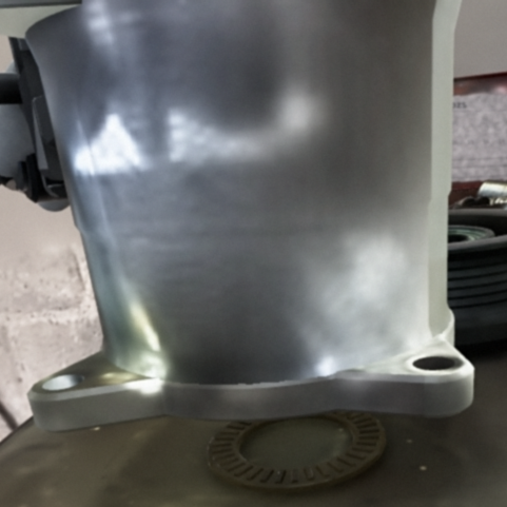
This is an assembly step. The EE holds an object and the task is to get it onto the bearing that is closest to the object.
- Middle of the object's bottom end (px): (279, 352)
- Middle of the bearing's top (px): (295, 436)
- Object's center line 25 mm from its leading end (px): (271, 282)
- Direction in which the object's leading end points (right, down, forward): [0.08, 0.91, 0.40]
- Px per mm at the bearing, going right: 2.7
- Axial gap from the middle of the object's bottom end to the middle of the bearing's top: 32.2 mm
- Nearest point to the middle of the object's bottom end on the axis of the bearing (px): (285, 354)
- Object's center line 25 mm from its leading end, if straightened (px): (270, 282)
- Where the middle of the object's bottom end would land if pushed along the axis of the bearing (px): (289, 434)
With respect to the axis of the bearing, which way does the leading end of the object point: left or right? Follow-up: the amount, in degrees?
Left, 1°
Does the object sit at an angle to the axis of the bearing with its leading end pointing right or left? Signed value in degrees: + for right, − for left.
-1
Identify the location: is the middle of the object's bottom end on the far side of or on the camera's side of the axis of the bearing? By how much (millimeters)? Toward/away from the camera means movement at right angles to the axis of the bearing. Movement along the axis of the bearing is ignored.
Far side, 2.1 mm
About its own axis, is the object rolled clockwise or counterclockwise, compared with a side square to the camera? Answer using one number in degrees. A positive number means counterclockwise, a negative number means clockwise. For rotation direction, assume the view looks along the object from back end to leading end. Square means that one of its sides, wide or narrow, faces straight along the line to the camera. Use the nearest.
-12
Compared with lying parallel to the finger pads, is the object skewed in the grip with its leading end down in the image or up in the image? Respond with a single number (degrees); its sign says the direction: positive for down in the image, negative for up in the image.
+90
